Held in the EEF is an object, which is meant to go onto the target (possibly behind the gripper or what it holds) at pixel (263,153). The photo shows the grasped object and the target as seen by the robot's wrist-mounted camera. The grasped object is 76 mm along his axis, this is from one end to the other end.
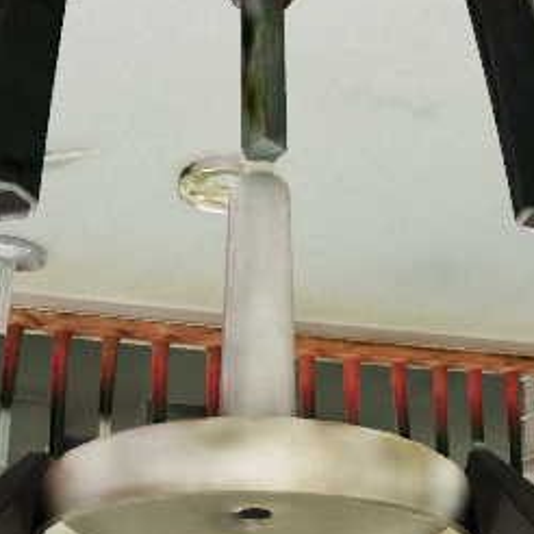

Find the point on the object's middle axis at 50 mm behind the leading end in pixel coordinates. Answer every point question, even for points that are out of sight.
(257, 416)
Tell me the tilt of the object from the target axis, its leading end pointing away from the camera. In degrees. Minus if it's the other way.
19
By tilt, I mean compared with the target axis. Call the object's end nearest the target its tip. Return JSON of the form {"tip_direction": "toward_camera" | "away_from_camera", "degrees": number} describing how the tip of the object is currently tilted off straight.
{"tip_direction": "away_from_camera", "degrees": 19}
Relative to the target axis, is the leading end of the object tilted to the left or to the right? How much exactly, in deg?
Left, 1°
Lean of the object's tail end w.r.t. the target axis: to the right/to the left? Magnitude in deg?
Right, 1°
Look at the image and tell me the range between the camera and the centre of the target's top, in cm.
14.6 cm
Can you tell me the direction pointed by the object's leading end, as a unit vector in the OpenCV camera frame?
[0.05, -0.79, 0.61]
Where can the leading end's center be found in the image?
(259, 193)
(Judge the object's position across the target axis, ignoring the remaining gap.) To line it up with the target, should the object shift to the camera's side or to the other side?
the camera's side
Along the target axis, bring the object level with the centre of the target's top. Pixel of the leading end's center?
(259, 175)
